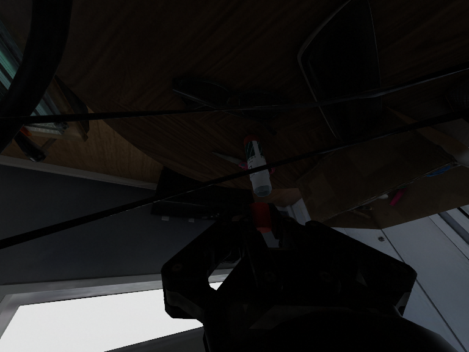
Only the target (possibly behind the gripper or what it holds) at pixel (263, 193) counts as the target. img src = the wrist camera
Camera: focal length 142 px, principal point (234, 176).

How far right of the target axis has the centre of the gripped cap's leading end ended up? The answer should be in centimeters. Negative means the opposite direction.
-1.01
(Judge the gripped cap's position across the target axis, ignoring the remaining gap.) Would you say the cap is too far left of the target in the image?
Yes
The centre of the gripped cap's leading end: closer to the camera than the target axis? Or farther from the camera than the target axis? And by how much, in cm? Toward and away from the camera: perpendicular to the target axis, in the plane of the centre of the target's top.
Hard to tell from this view: somewhere between 1.30 cm closer and 0.10 cm closer. I'd look again from closer, or from another side.
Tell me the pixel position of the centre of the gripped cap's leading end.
(257, 207)
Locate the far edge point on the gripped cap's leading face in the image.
(258, 211)
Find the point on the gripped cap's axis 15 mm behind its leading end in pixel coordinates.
(259, 219)
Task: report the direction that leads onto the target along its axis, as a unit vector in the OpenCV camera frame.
[-0.08, -0.80, 0.60]
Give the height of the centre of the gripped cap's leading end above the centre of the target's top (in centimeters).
1.82
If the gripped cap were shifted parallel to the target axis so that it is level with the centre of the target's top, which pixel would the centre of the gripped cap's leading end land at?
(255, 193)
